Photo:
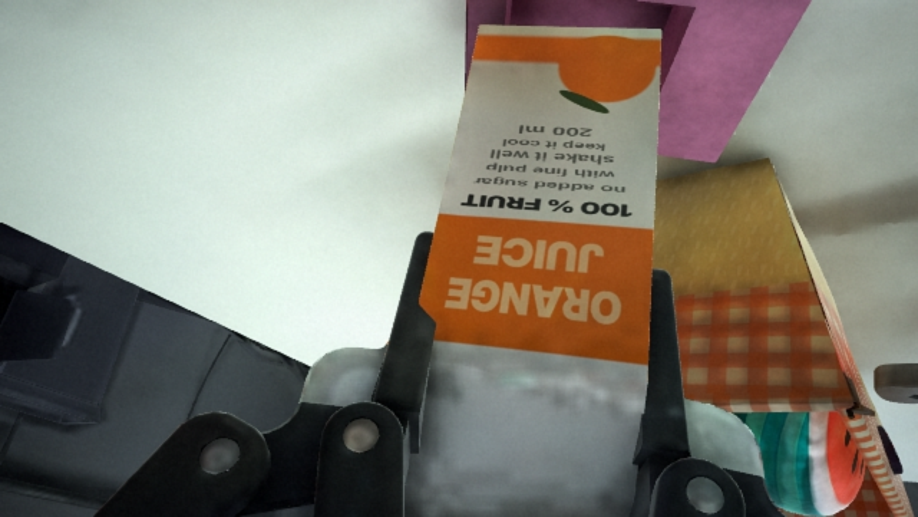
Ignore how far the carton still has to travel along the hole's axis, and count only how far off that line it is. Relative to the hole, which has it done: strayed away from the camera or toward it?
toward
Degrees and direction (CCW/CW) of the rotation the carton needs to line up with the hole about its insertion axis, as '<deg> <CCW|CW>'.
7 CW
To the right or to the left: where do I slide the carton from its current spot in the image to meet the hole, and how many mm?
To the right, 3.7 mm
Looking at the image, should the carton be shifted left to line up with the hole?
No
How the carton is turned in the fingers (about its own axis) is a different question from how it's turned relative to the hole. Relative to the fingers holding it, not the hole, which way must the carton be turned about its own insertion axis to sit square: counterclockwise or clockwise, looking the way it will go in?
Clockwise
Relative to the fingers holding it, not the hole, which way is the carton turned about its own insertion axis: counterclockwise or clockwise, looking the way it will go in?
Counterclockwise
